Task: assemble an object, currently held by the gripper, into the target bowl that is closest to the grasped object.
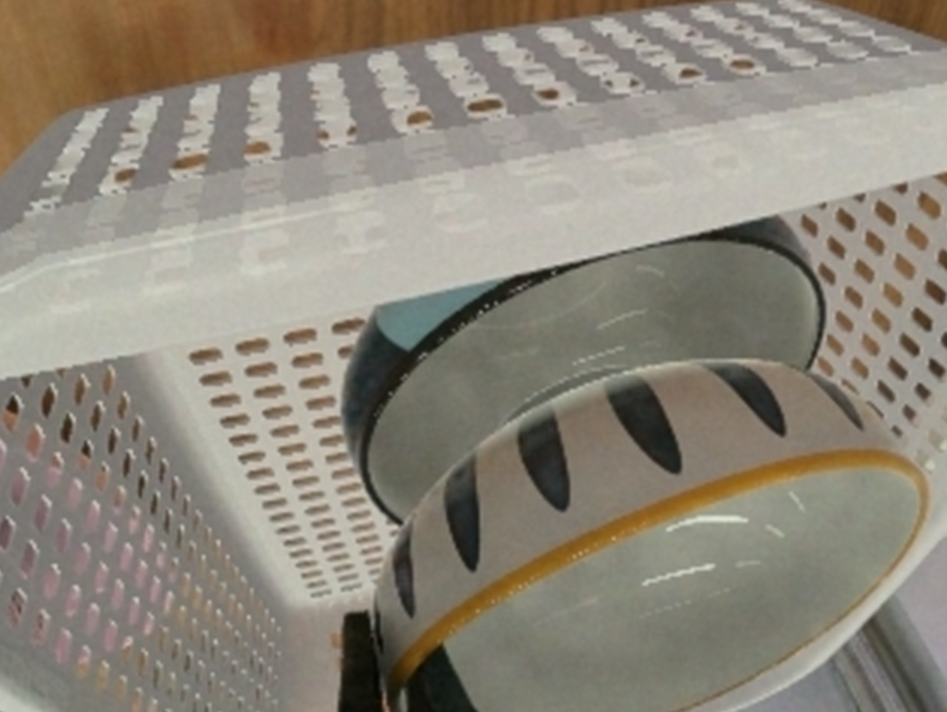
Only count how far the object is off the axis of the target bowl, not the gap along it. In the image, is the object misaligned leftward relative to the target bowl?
Yes
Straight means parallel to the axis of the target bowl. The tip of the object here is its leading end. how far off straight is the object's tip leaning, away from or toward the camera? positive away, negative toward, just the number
+4°
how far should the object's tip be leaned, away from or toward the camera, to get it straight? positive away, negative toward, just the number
-4°
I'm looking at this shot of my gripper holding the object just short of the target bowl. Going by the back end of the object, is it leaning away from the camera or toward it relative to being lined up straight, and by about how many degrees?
Toward the camera, 4°
